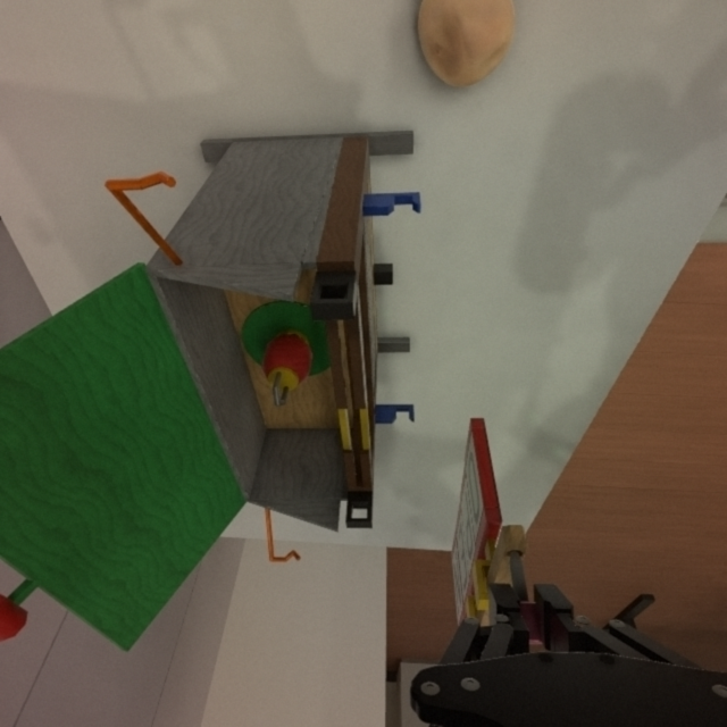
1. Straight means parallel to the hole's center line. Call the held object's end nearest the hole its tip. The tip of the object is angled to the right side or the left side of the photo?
It is angled to the right side.

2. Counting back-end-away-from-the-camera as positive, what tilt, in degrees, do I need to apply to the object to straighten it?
-12 degrees

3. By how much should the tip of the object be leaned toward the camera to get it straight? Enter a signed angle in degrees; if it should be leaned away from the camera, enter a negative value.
-12°

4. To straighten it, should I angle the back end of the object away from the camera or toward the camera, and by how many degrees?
Toward the camera, 12 degrees

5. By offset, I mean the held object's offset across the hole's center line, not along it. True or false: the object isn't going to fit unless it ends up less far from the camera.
False
